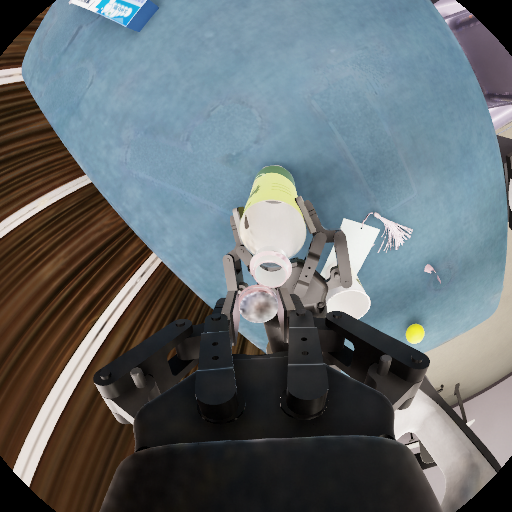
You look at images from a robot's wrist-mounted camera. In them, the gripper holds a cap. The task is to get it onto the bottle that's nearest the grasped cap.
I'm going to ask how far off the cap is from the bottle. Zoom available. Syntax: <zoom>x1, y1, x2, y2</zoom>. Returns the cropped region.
<zoom>220, 250, 320, 350</zoom>
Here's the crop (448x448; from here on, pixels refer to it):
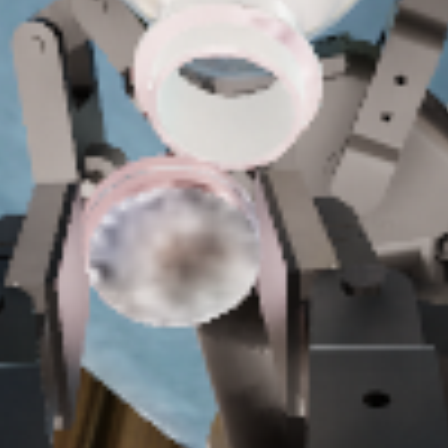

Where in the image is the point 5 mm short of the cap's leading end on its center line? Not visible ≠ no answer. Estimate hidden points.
[170, 248]

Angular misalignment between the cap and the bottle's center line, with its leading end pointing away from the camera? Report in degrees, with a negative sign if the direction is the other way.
13

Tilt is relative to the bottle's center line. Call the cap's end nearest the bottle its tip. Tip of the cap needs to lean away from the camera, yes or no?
No

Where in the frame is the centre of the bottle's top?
[225, 111]

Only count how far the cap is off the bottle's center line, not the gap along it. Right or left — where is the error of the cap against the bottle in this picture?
Left

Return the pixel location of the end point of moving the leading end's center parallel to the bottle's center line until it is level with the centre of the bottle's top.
[178, 186]

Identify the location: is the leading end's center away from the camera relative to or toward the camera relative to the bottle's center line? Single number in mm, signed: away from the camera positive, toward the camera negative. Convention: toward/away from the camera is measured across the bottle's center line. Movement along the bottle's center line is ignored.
17.7

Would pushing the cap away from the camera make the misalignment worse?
Yes

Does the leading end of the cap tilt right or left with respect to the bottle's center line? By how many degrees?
8° left

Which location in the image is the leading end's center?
[169, 230]

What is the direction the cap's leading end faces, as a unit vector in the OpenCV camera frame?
[-0.01, -0.38, 0.93]

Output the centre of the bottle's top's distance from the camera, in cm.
15.8 cm
